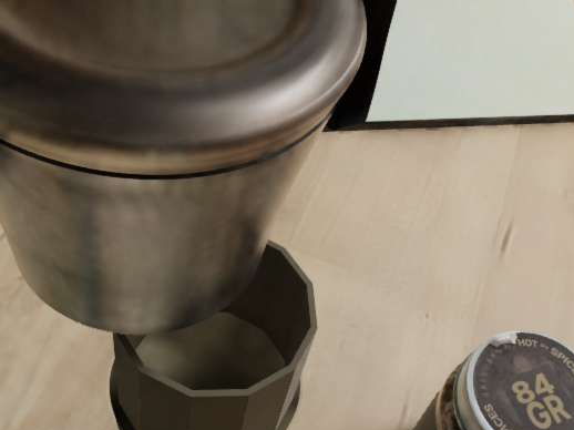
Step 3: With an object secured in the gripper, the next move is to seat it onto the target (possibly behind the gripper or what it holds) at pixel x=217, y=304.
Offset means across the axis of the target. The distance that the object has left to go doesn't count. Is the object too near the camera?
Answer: No
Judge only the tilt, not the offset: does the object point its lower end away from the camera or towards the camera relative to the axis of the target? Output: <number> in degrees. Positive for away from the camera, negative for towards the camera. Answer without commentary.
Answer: -0.9
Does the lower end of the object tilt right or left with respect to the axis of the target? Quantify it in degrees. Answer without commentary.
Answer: 1.3° left
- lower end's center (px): (142, 233)
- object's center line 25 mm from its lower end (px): (144, 147)
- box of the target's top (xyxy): [112, 224, 317, 396]
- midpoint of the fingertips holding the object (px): (149, 160)
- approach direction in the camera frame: [-0.21, 0.56, 0.80]
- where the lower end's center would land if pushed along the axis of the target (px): (143, 260)
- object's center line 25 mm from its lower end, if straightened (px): (141, 148)
